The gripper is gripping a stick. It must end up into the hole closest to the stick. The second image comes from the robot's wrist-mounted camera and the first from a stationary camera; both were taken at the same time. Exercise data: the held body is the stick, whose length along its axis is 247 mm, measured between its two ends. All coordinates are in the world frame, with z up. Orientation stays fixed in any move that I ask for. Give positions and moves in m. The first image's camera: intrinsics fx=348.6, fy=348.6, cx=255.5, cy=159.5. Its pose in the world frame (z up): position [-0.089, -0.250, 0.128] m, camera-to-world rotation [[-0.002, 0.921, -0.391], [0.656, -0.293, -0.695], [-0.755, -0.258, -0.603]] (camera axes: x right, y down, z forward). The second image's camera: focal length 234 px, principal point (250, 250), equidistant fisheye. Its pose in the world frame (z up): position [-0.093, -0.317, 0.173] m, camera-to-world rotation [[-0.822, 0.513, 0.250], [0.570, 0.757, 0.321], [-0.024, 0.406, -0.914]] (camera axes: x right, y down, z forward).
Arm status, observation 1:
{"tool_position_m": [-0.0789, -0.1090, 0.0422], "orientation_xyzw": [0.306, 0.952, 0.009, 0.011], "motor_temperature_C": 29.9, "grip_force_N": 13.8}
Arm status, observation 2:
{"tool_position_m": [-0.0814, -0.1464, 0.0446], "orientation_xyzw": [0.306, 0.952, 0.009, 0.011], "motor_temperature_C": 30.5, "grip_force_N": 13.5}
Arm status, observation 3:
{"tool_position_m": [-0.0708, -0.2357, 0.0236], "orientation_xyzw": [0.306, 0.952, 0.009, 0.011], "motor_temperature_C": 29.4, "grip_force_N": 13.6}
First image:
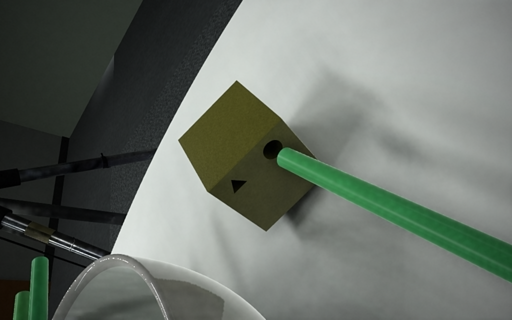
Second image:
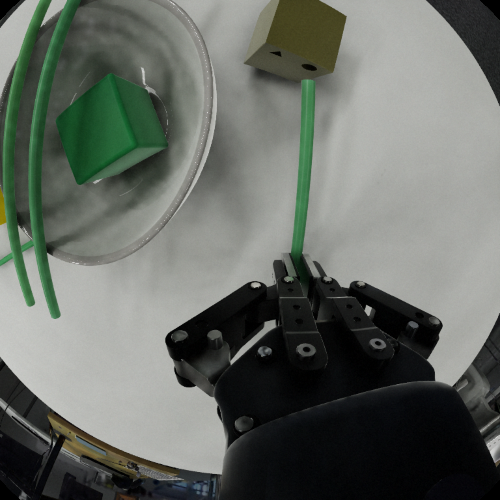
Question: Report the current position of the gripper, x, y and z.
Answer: [-0.0708, -0.2357, 0.0236]

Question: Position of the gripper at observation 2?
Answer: [-0.0814, -0.1464, 0.0446]

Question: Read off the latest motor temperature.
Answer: 29.4 C

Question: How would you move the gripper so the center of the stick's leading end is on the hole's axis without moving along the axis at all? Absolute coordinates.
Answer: [-0.0697, -0.2369, 0.0229]

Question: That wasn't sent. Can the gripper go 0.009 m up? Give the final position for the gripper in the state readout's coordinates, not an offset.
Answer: [-0.0708, -0.2357, 0.0326]
